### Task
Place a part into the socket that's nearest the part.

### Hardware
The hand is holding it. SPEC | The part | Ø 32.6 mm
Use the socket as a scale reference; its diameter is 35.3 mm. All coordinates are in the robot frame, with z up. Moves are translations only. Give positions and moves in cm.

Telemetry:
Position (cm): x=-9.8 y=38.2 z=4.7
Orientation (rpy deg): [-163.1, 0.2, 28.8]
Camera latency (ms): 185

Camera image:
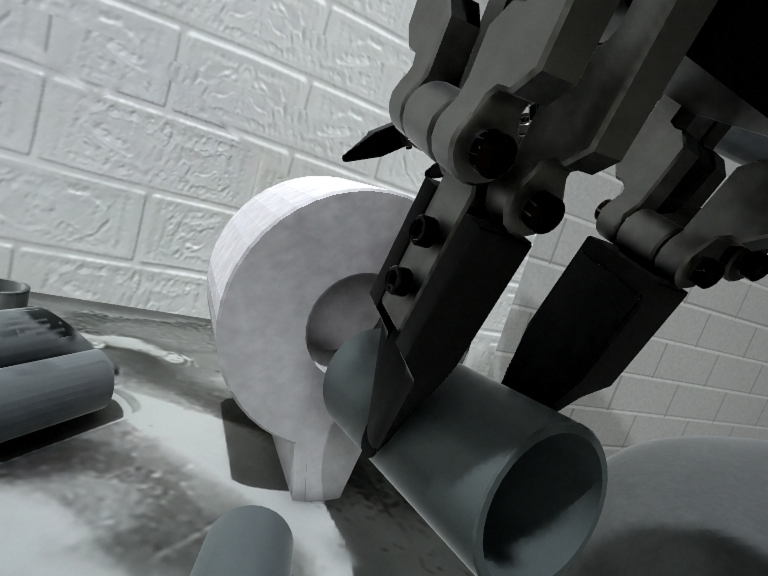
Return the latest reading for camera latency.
185 ms
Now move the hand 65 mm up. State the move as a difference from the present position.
x=0.0 y=0.0 z=6.5
